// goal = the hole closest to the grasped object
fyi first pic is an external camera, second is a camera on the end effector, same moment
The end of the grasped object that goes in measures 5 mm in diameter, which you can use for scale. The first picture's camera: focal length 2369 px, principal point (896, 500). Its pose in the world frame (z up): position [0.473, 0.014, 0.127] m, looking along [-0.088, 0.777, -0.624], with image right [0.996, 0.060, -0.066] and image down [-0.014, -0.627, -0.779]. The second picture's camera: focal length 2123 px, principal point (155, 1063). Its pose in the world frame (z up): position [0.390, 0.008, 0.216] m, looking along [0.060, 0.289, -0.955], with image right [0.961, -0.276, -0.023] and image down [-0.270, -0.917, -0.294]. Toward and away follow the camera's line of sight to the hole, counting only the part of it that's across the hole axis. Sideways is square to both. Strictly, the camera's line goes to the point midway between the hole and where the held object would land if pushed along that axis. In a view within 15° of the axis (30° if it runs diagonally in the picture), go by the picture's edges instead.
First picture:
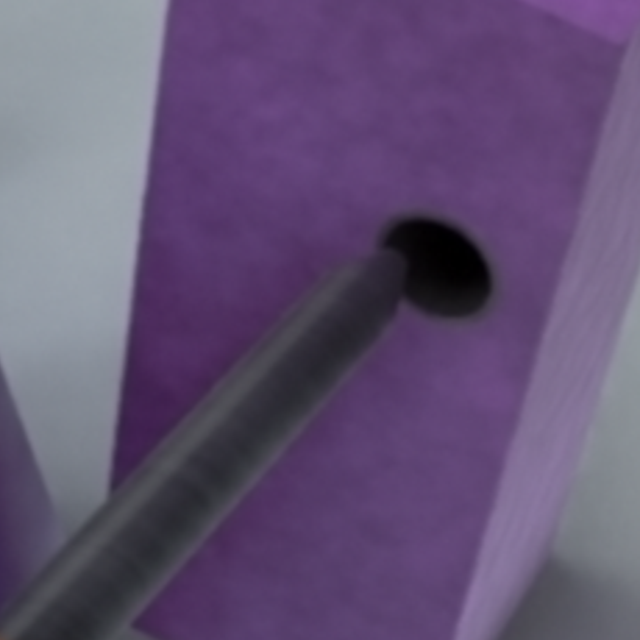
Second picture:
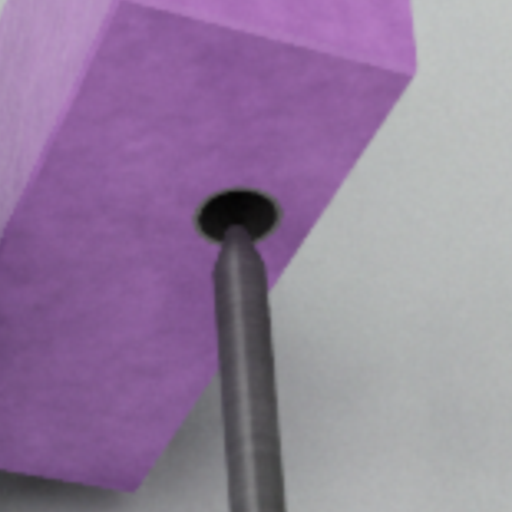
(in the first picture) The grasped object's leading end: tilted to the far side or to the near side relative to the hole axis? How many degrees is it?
3° to the far side
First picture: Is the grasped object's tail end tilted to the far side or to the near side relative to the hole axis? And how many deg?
3° to the near side
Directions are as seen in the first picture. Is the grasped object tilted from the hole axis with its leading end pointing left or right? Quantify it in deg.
2° right
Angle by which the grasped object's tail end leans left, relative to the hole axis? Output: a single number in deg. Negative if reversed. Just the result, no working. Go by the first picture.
2
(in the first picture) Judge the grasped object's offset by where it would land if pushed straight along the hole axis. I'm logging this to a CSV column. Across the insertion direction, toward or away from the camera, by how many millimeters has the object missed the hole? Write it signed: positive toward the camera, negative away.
2.0
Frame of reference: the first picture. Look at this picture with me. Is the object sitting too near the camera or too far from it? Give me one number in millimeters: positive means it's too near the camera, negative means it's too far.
+2.0 mm
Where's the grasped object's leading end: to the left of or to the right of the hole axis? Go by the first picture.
left
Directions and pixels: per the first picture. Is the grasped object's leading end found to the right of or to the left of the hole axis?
left
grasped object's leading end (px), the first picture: (396, 259)
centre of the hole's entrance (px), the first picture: (437, 268)
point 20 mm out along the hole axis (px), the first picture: (286, 458)
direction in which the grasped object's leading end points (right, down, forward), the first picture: [0.29, -0.57, 0.77]
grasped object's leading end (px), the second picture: (236, 229)
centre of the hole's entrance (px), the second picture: (237, 217)
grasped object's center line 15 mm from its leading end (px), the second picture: (246, 361)
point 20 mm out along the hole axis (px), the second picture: (250, 399)
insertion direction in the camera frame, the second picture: [-0.05, -0.95, 0.30]
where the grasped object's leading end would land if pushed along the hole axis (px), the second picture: (233, 196)
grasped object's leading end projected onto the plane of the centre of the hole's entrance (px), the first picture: (422, 227)
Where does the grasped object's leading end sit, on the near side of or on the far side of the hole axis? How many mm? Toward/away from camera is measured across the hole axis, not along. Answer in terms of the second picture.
3.0 mm to the near side
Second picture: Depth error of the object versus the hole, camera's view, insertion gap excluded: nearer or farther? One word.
nearer
